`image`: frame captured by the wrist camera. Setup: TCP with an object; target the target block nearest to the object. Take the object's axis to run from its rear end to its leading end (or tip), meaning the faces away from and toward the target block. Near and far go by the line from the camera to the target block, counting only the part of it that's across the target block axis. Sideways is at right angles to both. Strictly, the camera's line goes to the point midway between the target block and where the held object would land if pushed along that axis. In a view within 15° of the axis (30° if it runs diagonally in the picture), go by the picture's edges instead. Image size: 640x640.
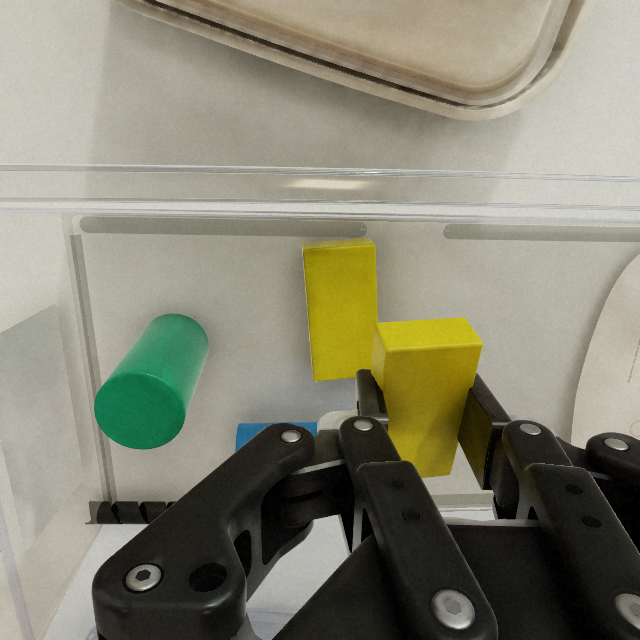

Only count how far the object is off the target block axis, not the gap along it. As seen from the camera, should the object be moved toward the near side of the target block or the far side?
near

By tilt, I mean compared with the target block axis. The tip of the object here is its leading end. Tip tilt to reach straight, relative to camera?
14° away from the camera.

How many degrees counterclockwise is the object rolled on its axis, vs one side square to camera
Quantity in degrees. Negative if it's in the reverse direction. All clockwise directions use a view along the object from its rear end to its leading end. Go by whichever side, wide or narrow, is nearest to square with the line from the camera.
-24

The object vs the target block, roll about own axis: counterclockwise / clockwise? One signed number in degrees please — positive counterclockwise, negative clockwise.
-3
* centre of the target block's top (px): (343, 316)
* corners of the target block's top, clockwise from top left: (302, 249), (376, 243), (380, 376), (313, 383)
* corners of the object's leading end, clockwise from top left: (374, 321), (465, 315), (437, 445), (362, 452)
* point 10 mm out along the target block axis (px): (346, 324)
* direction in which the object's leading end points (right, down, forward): [-0.13, -0.55, 0.82]
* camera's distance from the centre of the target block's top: 20.5 cm
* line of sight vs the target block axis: 21°
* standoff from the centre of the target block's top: 44.5 mm
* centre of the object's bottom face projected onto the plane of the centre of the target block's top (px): (384, 341)
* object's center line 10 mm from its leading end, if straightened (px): (417, 404)
